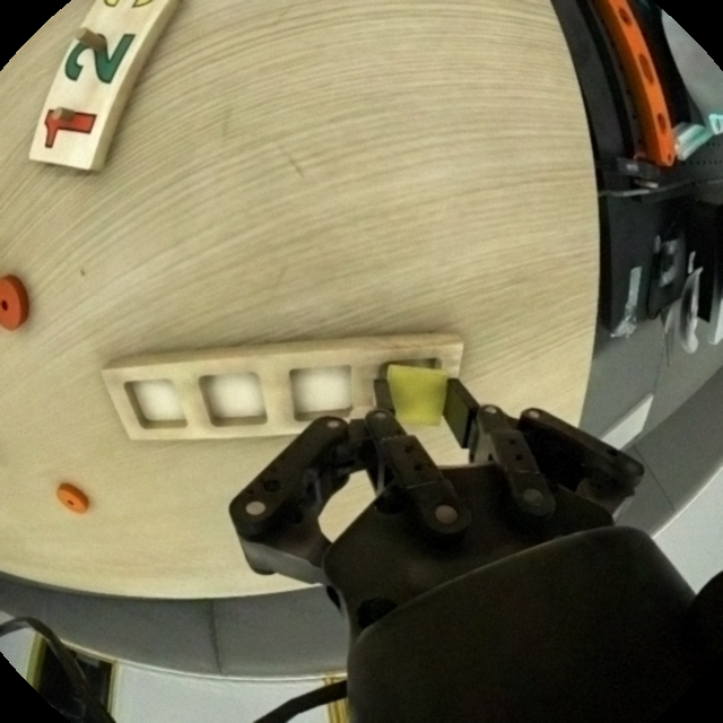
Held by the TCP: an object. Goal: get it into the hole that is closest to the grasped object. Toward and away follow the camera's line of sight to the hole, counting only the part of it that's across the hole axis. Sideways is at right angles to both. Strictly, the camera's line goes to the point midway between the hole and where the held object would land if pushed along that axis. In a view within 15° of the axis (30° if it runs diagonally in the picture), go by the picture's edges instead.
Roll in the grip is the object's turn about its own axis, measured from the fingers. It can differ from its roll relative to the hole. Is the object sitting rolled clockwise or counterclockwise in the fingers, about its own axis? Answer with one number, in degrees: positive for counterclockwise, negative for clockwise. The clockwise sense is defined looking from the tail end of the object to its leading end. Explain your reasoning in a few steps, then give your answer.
Across its leading end, its midline runs from (384, 390) to (439, 395)
Square in the fingers, that would run from (384, 393) to (440, 391)
So it's rolled about 7° clockwise
Answer: -7

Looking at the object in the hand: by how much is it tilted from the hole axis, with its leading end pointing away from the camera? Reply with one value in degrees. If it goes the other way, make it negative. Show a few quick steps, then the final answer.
Leading end at (412, 392)
10 mm back along its center line: (416, 398)
If it were straight, that would be at (418, 403)
The difference has a component of 4.3 px towards the camera
At about 1.43 px/mm, that's 4.3 / 1.43 = 3.0 mm
Its tail end leans asin(3.0 / 10) = 17° that way, so its leading end points away from the camera
Answer: +17

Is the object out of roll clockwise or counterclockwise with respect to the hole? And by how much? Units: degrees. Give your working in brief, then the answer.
Across its leading end, its midline runs from (384, 390) to (439, 395)
Matched to the hole, that would run from (384, 394) to (440, 391)
So it's rolled about 8° clockwise
Answer: 8 degrees clockwise

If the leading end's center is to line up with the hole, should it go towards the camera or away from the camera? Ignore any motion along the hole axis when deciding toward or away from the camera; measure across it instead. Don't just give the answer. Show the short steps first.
Leading end at (412, 392), hole at (410, 386)
Gap along the axis ≈ 8.6 mm
Pushed straight in, it lands at (408, 384)
Its miss has a component of 3.2 px towards the camera
Scale that way ≈ 1.37 px/mm
Offset = 3.2 / 1.37 = 2.3 mm
Answer: away

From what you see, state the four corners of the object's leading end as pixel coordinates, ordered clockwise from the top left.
(388, 363), (444, 369), (435, 419), (380, 415)

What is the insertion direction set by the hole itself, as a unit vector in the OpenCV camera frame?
[-0.16, -0.48, 0.86]

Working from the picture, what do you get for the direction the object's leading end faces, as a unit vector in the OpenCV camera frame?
[-0.05, -0.22, 0.97]

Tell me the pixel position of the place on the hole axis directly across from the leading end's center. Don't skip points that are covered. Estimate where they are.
(415, 395)
